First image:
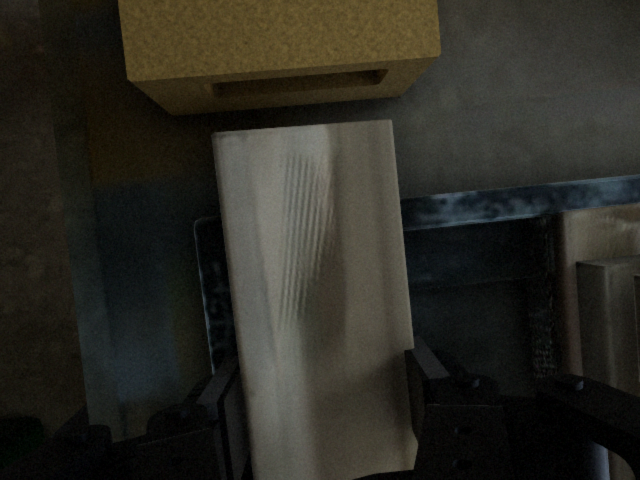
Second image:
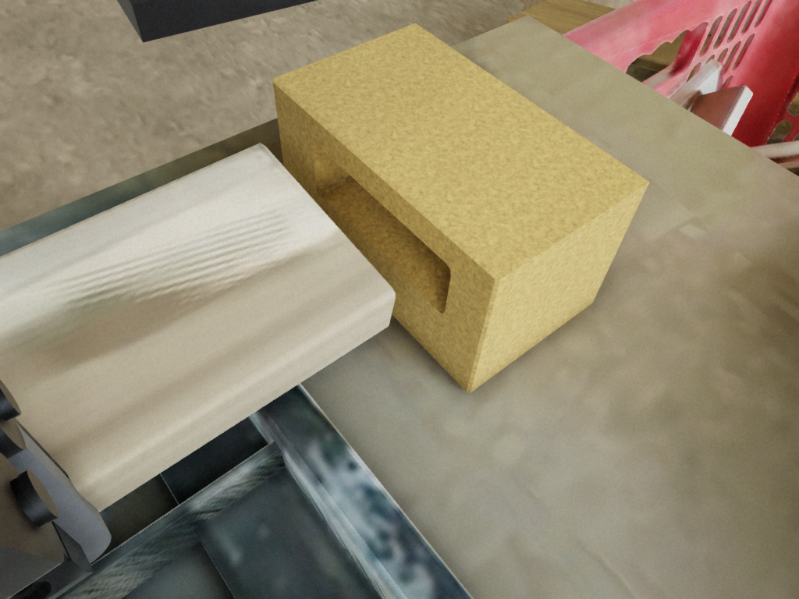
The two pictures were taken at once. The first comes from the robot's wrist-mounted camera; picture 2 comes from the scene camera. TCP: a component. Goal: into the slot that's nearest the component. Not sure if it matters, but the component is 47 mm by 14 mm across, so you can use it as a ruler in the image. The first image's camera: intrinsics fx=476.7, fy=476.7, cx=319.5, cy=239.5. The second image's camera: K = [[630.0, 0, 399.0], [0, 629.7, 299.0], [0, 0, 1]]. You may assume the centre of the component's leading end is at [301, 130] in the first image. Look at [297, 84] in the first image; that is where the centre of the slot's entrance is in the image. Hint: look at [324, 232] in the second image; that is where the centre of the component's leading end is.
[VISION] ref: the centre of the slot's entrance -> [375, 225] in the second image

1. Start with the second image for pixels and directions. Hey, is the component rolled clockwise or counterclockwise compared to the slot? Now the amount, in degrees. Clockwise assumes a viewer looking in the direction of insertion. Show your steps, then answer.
Across its leading end, its midline runs from [262, 162] to [393, 311]
Matched to the slot, that would run from [263, 172] to [394, 302]
So it's rolled about 7° clockwise
Final answer: clockwise, 7°

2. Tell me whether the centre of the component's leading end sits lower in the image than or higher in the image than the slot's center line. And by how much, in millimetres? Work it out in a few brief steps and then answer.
Leading end at [324, 232], slot at [375, 225]
Gap along the axis ≈ 13.6 mm
Pushed straight in, it lands at [375, 205]
Its miss has a component of 18.1 px up in the image
Scale that way ≈ 4.52 px/mm
Offset = 18.1 / 4.52 = 4.0 mm
Final answer: higher, 4.0 mm

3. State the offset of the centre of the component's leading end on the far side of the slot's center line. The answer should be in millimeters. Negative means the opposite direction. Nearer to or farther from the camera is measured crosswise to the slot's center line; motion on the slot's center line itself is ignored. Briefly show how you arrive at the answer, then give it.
The second image: leading end at [324, 232], slot at [375, 225]
The first image: leading end at [301, 130], slot at [297, 84]
Let g be the gap along the axis, d the offset away from the second image's camera, and s the offset downward in the second image
s ≈ -4.0 mm
In the second image it looks 10.3 mm out along the axis: 0.9 g + 0.43 d + 0.01 s = 10.3
In the first image it looks 0.0 mm across the axis (right is positive): -0.65 d + 0.76 s = 0.0
Solving: g = 13.7 mm, d = -4.7 mm
Final answer: -4.7

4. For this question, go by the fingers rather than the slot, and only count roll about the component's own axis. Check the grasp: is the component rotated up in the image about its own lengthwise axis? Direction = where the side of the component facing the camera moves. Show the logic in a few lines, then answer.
Across its leading end, its midline runs from [262, 162] to [393, 311]
Square in the fingers, that would run from [264, 177] to [395, 297]
So it's rolled about 11° down in the image
Final answer: no
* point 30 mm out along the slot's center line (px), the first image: [307, 192]
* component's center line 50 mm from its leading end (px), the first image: [321, 314]
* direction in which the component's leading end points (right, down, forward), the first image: [-0.11, -0.99, -0.06]
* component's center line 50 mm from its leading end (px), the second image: [92, 355]
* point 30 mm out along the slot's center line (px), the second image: [261, 287]
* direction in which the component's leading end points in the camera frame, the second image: [0.77, -0.48, 0.42]
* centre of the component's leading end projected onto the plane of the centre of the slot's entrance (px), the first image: [296, 78]

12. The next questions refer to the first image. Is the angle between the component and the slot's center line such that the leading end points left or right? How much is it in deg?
left, 1°

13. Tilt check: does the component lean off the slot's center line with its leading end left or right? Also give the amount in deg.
left, 1°

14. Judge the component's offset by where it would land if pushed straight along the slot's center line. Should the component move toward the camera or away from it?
away

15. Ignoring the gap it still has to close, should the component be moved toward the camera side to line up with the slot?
No
